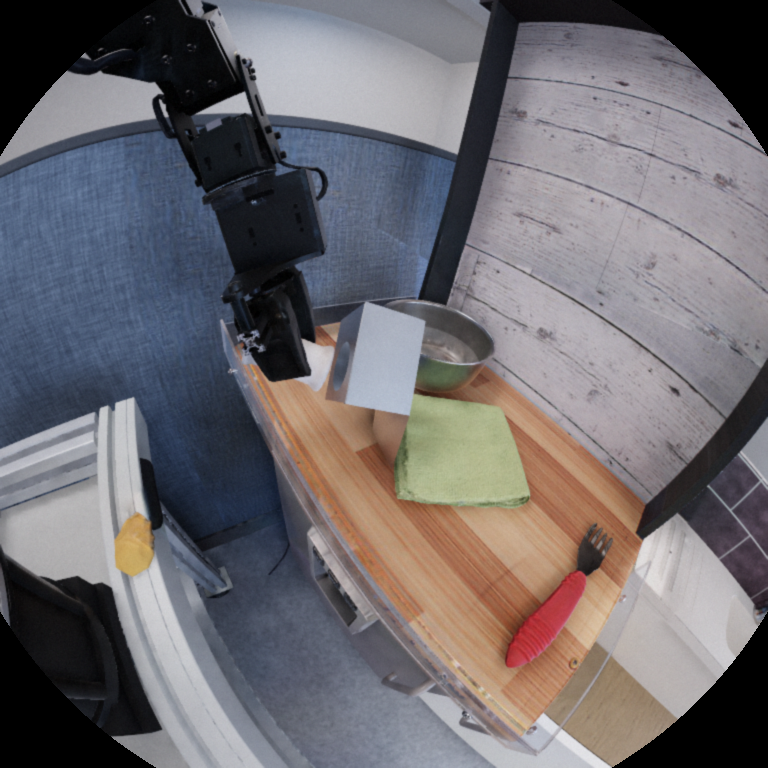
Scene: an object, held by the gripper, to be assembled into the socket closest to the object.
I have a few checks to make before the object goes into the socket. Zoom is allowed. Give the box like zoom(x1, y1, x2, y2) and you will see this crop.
zoom(270, 310, 390, 430)
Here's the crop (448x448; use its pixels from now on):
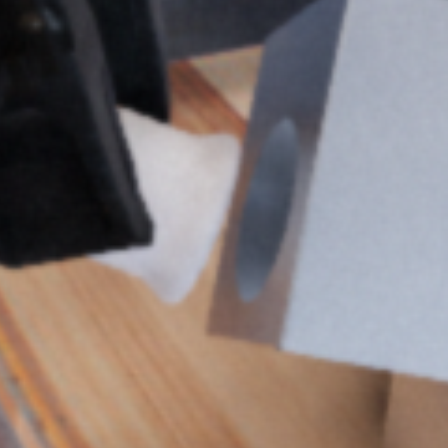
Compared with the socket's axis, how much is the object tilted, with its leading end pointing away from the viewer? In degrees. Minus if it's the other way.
-1
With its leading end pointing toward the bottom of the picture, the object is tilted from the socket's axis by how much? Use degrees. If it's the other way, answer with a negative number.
8
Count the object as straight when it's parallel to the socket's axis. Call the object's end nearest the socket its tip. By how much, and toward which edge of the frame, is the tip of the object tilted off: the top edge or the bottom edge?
8° toward the bottom edge
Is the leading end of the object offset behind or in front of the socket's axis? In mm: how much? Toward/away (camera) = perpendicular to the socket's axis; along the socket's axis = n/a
Unclear from this view: somewhere between 1.0 mm in front and 10.0 mm behind. I'd look again from closer, or from another side.
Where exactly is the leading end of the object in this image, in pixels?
(206, 221)
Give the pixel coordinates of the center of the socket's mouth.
(264, 209)
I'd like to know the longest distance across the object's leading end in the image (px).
179 px
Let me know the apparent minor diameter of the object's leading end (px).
32 px
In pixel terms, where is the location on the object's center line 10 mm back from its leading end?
(151, 200)
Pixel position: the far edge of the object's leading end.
(191, 218)
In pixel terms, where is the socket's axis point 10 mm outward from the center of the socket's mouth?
(207, 196)
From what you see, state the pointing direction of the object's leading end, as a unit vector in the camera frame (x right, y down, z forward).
[0.87, 0.34, 0.37]
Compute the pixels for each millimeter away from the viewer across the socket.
1.5
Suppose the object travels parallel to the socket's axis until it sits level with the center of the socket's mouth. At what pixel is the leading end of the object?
(251, 232)
